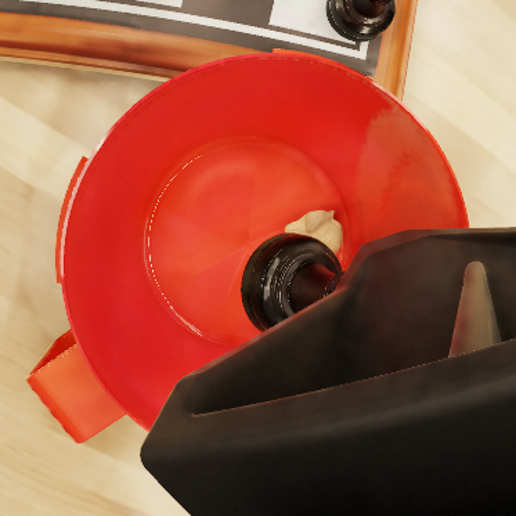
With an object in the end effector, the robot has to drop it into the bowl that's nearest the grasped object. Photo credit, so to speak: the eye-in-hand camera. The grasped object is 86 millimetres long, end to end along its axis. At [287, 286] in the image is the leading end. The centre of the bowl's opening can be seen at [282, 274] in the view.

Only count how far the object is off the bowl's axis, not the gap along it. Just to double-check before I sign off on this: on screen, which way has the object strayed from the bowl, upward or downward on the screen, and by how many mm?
Downward, 1.2 mm
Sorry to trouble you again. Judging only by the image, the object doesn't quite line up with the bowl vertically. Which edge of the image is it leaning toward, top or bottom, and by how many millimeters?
Bottom, 1.2 mm
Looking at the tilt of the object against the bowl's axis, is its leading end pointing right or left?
Left
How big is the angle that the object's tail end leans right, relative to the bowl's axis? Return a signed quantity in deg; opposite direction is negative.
20.3
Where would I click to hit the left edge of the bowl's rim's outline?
[65, 288]
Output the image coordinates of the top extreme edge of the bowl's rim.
[281, 55]
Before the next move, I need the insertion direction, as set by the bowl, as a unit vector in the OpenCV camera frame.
[-0.40, -0.11, 0.91]
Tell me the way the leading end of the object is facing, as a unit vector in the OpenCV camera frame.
[-0.69, -0.04, 0.72]
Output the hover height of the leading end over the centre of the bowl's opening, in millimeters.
10.8 mm
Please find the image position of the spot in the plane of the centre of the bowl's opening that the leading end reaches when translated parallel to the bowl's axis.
[280, 278]
